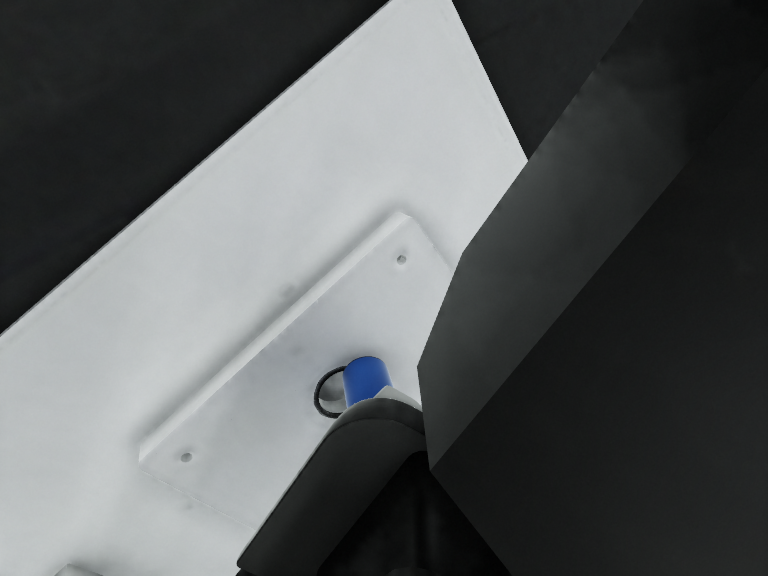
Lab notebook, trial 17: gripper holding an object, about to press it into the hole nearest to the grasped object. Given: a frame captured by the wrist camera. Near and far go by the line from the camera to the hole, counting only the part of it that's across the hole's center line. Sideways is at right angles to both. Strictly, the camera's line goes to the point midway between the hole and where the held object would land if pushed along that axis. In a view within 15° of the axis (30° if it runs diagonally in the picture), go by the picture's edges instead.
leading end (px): (365, 374)
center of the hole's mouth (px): (343, 392)
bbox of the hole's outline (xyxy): [318, 370, 366, 414]
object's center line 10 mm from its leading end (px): (369, 394)
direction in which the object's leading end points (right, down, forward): [-0.19, -0.44, 0.88]
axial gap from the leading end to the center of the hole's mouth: 2.4 mm
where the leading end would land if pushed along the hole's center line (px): (362, 371)
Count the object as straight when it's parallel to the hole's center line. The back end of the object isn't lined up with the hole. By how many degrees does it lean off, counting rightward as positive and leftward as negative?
-13°
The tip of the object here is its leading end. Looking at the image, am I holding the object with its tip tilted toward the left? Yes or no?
No
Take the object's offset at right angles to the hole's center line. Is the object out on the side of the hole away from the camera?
No
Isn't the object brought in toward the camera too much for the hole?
Yes
